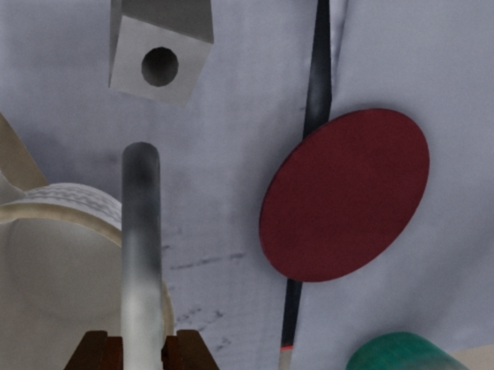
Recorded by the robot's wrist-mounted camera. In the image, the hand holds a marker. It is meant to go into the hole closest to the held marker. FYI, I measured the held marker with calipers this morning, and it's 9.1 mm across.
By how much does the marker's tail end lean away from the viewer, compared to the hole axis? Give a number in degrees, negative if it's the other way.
+4

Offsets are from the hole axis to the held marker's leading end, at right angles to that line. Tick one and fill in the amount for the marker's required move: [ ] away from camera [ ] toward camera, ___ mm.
Away from camera, 3 mm

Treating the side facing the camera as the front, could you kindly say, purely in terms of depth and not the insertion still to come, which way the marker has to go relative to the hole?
Toward the back
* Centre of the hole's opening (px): (159, 68)
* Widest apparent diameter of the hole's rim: 41 px
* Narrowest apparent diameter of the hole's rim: 36 px
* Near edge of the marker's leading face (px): (139, 139)
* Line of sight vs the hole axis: 36 degrees
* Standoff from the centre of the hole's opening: 30 mm
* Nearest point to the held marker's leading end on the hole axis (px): (162, 163)
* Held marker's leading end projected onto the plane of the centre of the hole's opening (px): (140, 57)
